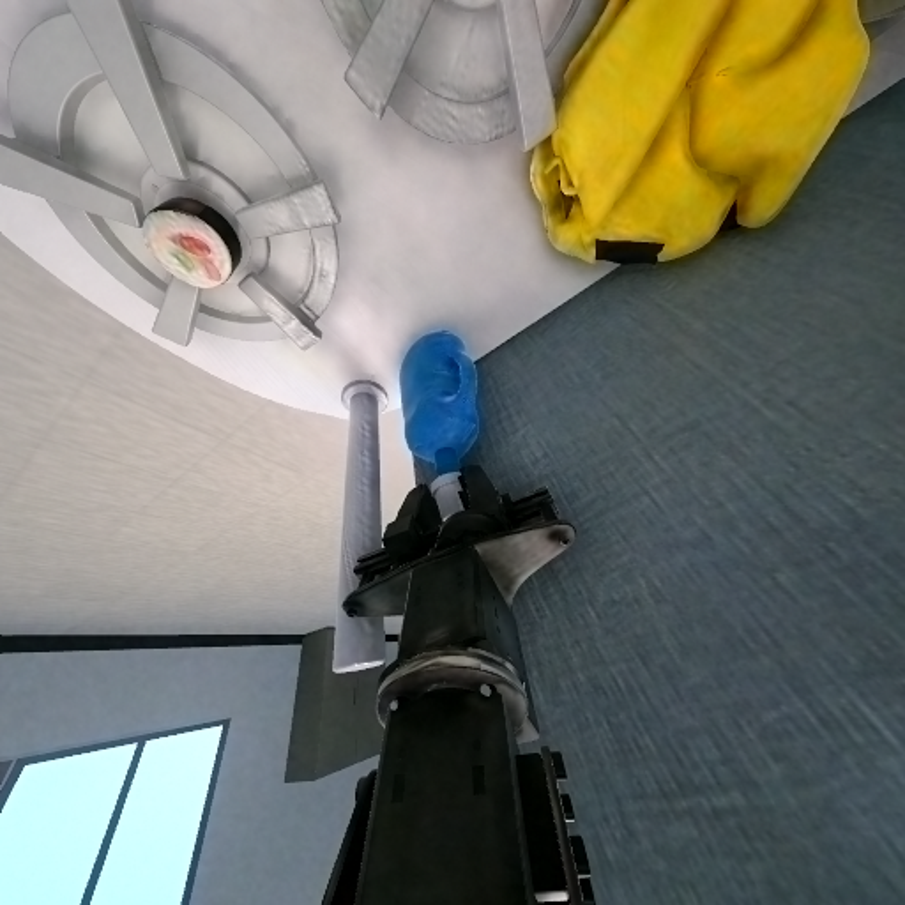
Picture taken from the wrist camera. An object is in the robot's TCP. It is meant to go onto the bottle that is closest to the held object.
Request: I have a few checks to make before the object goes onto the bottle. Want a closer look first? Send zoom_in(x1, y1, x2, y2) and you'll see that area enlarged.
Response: zoom_in(340, 380, 520, 560)
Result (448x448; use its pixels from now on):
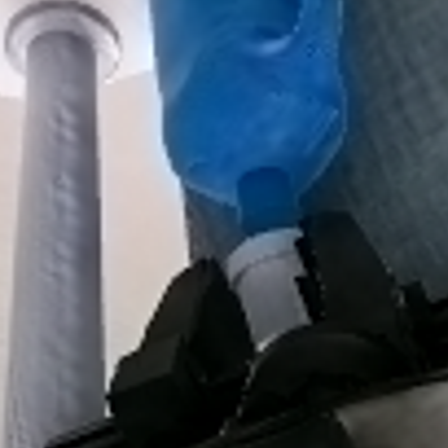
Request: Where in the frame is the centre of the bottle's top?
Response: (271, 223)
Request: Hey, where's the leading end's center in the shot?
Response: (277, 255)
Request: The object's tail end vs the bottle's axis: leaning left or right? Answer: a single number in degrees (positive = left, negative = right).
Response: -3
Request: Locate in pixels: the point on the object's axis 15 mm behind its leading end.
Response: (290, 310)
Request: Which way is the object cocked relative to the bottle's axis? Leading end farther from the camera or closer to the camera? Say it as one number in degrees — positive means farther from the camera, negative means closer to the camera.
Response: -3
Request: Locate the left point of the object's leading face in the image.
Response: (227, 267)
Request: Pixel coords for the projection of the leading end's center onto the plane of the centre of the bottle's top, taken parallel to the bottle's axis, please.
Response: (272, 229)
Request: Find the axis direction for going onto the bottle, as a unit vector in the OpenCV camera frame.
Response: [-0.16, -0.78, 0.61]
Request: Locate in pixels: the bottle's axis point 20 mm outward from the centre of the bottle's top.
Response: (284, 293)
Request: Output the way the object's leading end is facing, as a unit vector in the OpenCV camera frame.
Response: [-0.22, -0.80, 0.56]
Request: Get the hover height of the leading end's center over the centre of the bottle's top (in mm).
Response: 8.0 mm
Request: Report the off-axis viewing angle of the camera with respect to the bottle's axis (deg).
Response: 56°
